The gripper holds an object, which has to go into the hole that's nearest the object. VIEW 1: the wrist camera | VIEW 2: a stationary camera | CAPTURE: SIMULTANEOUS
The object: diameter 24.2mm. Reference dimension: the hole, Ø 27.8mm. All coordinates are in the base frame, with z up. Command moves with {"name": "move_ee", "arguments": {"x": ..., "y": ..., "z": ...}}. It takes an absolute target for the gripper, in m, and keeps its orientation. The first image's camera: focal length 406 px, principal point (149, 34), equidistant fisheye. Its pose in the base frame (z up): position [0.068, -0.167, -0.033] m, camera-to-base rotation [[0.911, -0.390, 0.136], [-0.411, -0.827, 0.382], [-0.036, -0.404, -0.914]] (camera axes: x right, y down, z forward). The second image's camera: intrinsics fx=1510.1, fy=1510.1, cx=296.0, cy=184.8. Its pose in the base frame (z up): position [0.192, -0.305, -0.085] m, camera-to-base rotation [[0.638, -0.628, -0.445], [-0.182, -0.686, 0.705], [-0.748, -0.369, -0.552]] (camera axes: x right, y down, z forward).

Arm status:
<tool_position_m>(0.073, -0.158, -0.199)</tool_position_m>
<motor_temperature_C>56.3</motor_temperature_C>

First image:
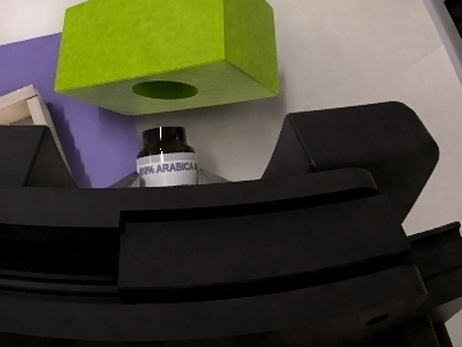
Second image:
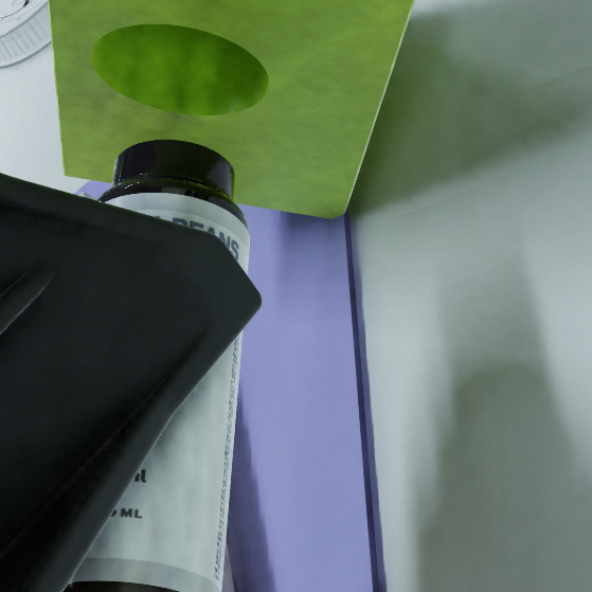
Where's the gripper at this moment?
(0.073, -0.158, -0.199)
